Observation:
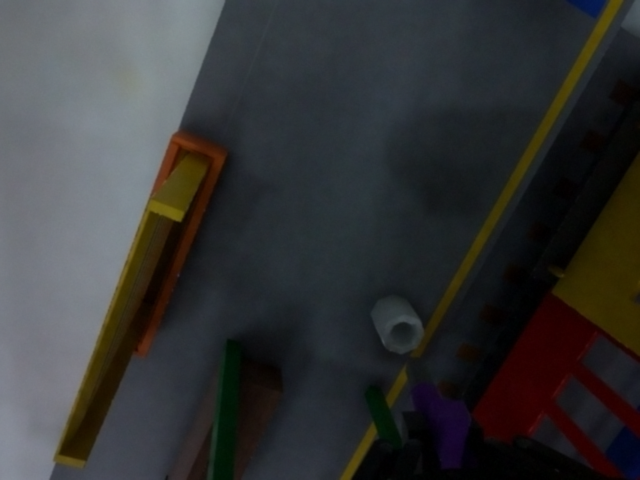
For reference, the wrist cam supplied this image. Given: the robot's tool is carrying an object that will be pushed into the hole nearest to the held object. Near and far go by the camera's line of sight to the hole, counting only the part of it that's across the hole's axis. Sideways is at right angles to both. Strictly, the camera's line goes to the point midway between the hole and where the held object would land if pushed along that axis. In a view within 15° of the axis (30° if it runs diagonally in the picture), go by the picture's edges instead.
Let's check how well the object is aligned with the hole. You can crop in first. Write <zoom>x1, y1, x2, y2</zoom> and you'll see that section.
<zoom>350, 310, 450, 410</zoom>
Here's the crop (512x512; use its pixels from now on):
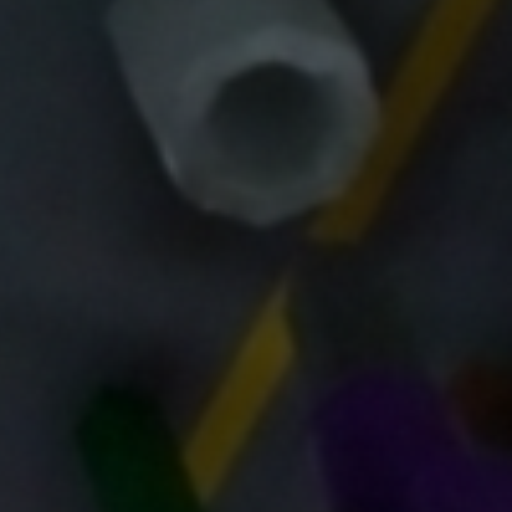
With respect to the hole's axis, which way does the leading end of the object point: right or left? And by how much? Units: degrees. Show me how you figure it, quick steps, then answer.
Leading end at (325, 263)
30 mm back along its center line: (397, 476)
If it were straight, that would be at (441, 471)
The difference has a component of 40.9 px left
At about 12.33 px/mm, that's 40.9 / 12.33 = 3.3 mm
Its rear end leans asin(3.3 / 30) = 6° that way, so its leading end points right
Final answer: right, 6°
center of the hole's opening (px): (272, 126)
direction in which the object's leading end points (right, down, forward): [-0.01, -0.33, 0.94]
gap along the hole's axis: 24.0 mm
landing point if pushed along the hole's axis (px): (251, 132)
